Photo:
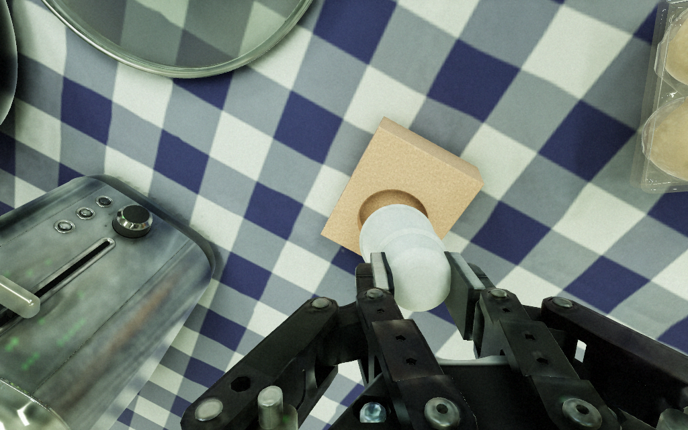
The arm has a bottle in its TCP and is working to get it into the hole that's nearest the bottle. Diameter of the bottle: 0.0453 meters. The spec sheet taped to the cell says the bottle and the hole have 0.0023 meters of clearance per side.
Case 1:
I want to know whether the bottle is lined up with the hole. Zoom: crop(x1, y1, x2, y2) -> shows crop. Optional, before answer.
crop(250, 150, 510, 410)
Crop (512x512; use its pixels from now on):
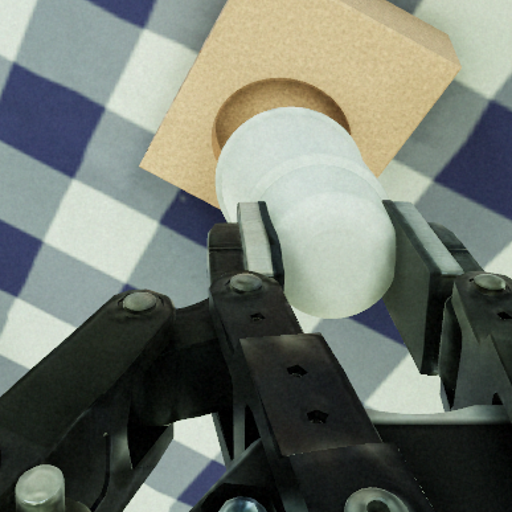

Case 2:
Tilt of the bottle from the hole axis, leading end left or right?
Left

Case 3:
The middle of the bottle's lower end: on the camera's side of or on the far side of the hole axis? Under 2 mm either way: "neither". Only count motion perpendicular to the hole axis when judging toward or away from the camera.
Camera's side

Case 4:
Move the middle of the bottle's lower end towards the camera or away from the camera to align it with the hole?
Away

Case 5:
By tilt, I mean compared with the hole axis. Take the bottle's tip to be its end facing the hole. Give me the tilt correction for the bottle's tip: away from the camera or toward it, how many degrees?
Toward the camera, 17°

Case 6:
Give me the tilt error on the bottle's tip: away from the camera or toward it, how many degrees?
Away from the camera, 17°

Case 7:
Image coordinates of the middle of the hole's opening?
(280, 142)

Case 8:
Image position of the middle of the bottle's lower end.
(288, 179)

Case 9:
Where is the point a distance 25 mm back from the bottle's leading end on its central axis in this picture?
(301, 201)

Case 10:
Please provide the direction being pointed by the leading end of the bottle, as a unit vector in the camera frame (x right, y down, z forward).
[0.00, -0.17, 0.99]

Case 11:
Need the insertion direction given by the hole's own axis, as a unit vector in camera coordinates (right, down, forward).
[0.18, -0.44, 0.88]

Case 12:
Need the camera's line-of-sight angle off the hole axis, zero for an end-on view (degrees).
27

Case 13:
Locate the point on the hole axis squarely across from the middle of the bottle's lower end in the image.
(272, 197)

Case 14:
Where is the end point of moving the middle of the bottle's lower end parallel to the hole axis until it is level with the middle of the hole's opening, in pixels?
(295, 126)
